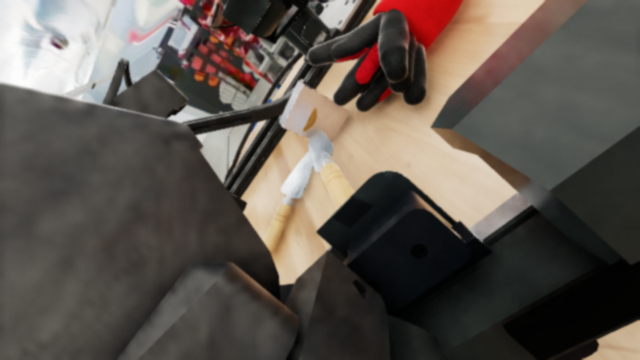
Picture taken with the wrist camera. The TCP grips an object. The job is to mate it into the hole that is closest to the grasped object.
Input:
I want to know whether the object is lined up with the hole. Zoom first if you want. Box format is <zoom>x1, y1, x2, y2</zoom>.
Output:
<zoom>270, 90, 370, 190</zoom>
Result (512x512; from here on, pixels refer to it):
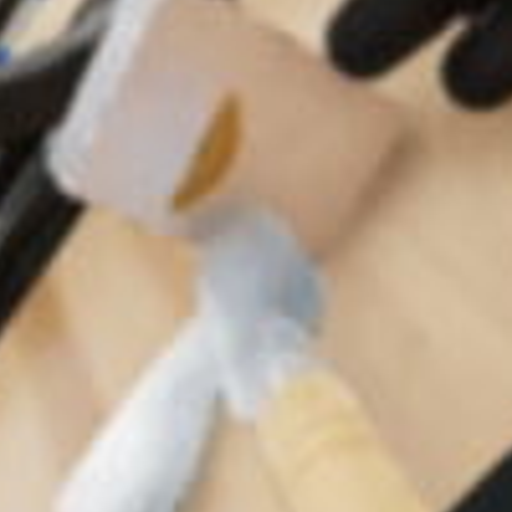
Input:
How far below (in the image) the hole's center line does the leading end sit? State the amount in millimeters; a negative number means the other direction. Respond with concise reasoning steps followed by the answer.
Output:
Leading end at [210, 214], hole at [213, 159]
Gap along the axis ≈ 2.0 mm
Pushed straight in, it lands at [207, 210]
Its miss has a component of 50.8 px down in the image
Scale that way ≈ 4.21 px/mm
Offset = 50.8 / 4.21 = 12.1 mm
Answer: 12.1
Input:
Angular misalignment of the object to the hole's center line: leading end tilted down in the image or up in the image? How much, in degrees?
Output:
0 degrees
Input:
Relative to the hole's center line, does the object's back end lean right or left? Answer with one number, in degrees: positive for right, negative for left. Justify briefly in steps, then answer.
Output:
Leading end at [210, 214]
50 mm back along its center line: [268, 319]
If it were straight, that would be at [285, 315]
The difference has a component of 17.1 px left
At about 4.94 px/mm, that's 17.1 / 4.94 = 3.5 mm
Its back end leans asin(3.5 / 50) = 4° that way, so its leading end points right
Answer: -4
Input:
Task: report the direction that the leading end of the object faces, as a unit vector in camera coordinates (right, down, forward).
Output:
[-0.25, -0.58, 0.78]
